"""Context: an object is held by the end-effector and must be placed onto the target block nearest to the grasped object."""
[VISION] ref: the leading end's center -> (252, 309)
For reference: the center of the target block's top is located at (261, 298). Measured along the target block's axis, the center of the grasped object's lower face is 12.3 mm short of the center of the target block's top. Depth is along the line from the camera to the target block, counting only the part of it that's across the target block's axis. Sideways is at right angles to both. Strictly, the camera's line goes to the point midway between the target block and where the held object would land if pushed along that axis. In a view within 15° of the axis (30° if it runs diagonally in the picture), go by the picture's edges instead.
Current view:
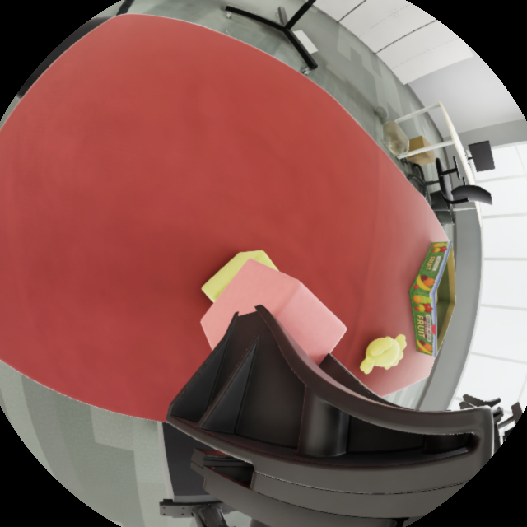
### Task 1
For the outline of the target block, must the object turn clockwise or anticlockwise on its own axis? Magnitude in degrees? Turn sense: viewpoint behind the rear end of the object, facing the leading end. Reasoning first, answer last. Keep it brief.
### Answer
Across its leading end, its midline runs from (230, 338) to (275, 279)
Matched to the target block, that would run from (224, 334) to (279, 284)
So it's rolled about 12° anticlockwise
Answer: 12° clockwise
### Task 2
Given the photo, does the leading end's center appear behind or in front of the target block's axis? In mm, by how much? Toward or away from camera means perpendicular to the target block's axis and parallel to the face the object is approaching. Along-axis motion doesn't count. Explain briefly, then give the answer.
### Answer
Leading end at (252, 309), target block at (261, 298)
Gap along the axis ≈ 12.3 mm
Pushed straight on, it lands at (246, 306)
Its miss has a component of 10.1 px toward the viewer
Scale that way ≈ 1.06 px/mm
Offset = 10.1 / 1.06 = 9.5 mm
Answer: 9.5 mm in front
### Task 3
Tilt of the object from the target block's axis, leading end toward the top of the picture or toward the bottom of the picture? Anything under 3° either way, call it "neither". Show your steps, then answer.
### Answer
Leading end at (252, 309)
10 mm back along its center line: (257, 314)
If it were straight, that would be at (257, 312)
The difference has a component of 2.2 px toward the bottom of the picture
At about 1.34 px/mm, that's 2.2 / 1.34 = 1.6 mm
Its rear end leans asin(1.6 / 10) = 9° that way, so its leading end points toward the top of the picture
Answer: up
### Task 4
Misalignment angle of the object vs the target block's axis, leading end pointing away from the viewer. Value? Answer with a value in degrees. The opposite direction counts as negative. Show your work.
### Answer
If it were straight, the object would be seen about 27° from end-on
It's seen about 34° from end-on
Its rear end leans 34 - 27 = 7° away from the viewer, so its leading end points toward the viewer
Answer: -7
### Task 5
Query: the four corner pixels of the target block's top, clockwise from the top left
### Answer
(213, 297), (263, 249), (300, 298), (258, 343)
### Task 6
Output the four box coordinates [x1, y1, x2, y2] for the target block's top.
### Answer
[213, 249, 300, 343]
